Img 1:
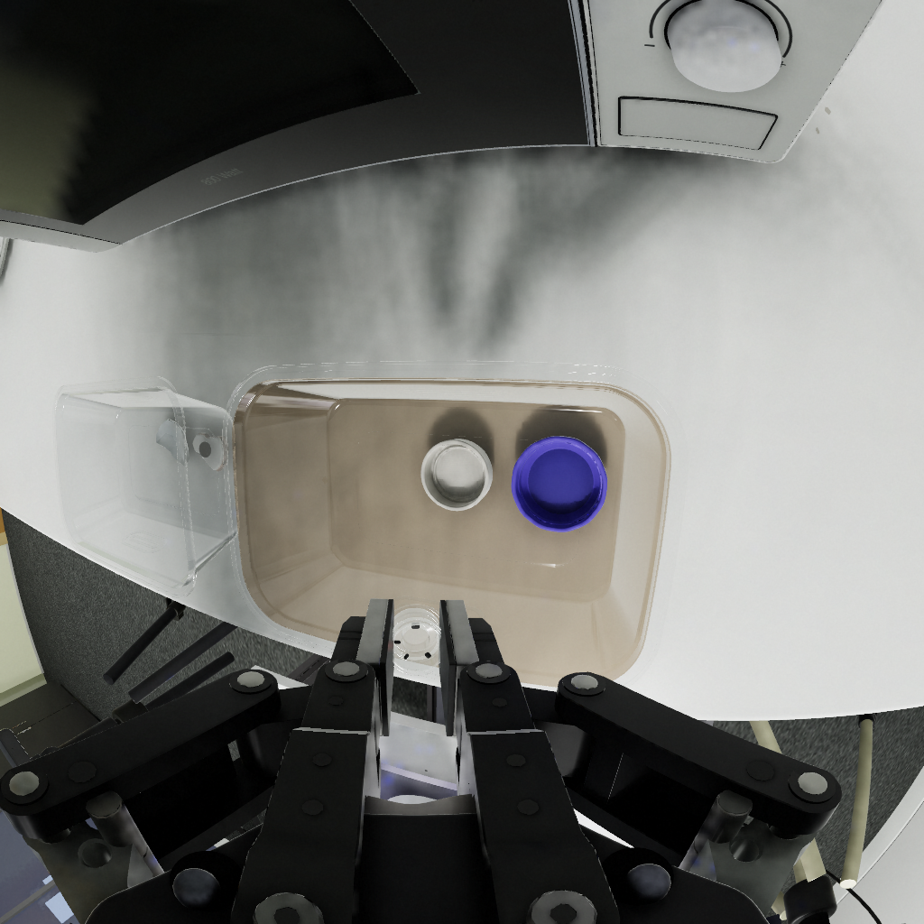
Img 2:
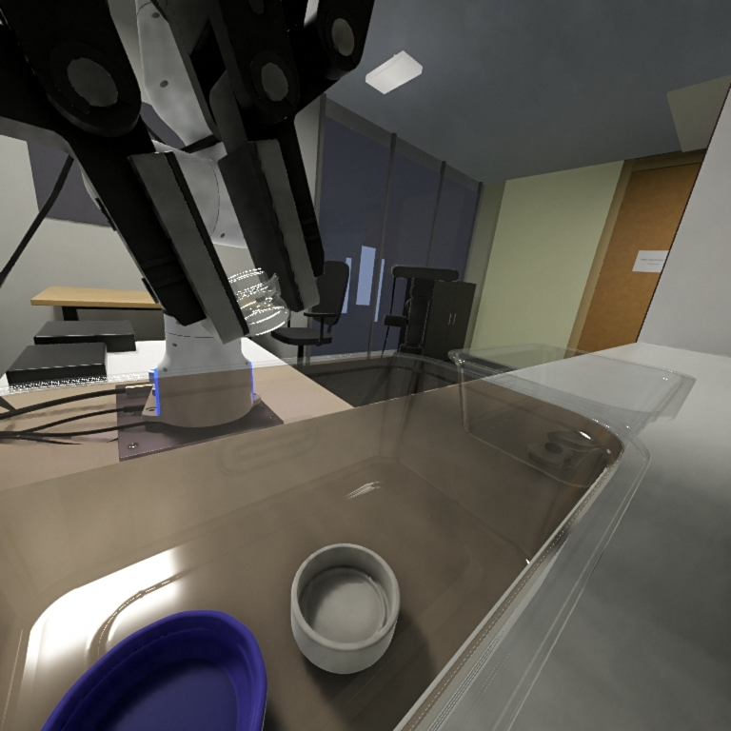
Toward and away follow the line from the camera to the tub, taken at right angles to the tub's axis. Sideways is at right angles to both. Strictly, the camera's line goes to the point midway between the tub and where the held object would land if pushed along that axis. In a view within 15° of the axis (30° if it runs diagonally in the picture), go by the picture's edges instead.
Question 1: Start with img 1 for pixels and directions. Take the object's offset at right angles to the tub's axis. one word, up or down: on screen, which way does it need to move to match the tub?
up
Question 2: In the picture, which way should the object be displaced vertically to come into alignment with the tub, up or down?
Up
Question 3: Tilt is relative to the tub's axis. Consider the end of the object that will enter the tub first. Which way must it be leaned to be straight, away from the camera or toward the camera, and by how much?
Toward the camera, 21°
